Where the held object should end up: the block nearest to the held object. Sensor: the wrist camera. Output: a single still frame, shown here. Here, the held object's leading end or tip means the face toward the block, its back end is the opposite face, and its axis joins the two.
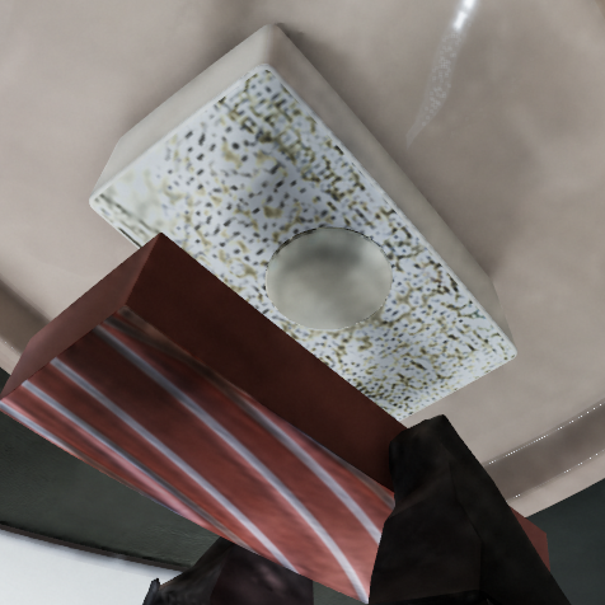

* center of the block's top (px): (325, 291)
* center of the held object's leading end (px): (332, 460)
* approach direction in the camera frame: [-0.04, -0.61, 0.79]
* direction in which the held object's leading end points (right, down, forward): [0.04, -0.68, 0.73]
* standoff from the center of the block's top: 32.2 mm
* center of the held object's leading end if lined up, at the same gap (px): (334, 449)
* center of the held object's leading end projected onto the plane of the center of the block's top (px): (323, 302)
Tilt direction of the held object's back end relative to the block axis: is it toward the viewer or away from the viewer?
away
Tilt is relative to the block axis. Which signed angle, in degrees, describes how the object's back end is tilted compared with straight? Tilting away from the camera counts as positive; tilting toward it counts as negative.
+5°
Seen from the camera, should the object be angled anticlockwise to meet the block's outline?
No
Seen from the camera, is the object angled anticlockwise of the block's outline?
Yes
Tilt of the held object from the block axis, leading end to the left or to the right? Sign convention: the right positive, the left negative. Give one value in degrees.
5
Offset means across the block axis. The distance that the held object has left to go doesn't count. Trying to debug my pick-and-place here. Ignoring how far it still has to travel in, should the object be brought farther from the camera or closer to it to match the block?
Closer
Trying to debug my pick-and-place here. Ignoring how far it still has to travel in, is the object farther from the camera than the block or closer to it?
Farther
